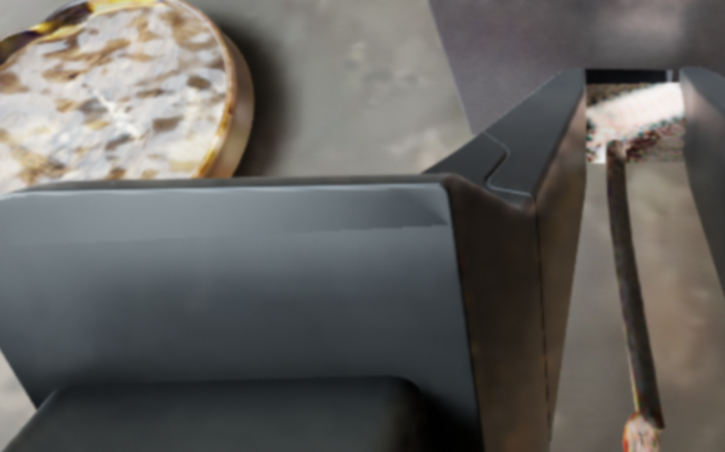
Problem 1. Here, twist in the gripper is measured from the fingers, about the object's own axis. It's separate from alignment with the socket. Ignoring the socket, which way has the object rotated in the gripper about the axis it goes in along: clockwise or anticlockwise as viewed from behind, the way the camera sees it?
anticlockwise

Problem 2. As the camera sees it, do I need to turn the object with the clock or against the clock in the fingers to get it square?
with

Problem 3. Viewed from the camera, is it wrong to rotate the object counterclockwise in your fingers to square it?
Yes

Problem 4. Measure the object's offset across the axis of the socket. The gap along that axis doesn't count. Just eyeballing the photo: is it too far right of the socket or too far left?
It's too far right.

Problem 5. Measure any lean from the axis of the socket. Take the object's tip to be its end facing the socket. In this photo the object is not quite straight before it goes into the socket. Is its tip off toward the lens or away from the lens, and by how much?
Away from the lens, 4°

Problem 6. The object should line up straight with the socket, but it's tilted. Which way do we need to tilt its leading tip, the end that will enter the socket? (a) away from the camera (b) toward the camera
b

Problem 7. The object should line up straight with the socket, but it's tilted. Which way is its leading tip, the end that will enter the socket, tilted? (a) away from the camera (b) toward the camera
a

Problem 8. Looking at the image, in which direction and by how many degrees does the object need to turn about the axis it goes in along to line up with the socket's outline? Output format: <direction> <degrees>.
clockwise 3

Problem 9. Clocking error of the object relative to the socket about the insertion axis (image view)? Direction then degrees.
CCW 3 deg

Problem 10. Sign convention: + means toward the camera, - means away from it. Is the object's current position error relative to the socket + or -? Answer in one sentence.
The error is +.
